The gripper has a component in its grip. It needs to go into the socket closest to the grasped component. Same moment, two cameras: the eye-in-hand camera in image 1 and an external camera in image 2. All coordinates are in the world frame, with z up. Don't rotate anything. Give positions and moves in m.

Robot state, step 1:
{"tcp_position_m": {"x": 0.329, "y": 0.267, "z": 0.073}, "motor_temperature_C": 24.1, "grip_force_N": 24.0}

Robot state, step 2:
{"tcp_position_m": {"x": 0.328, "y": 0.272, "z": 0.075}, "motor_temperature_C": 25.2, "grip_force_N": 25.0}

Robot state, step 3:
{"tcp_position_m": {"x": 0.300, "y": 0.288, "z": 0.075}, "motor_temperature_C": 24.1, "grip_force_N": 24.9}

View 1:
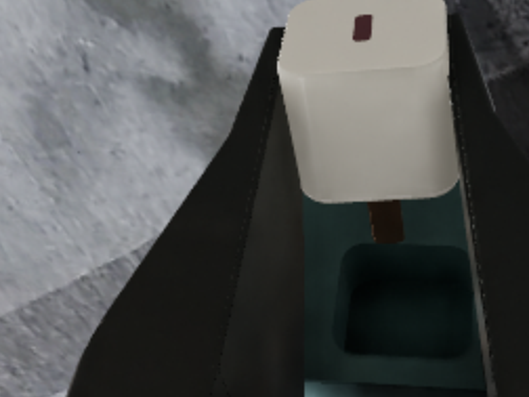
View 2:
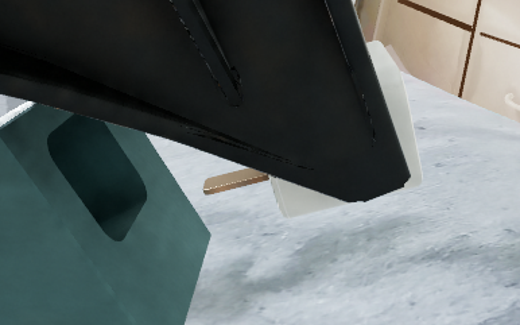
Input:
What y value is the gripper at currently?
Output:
0.288
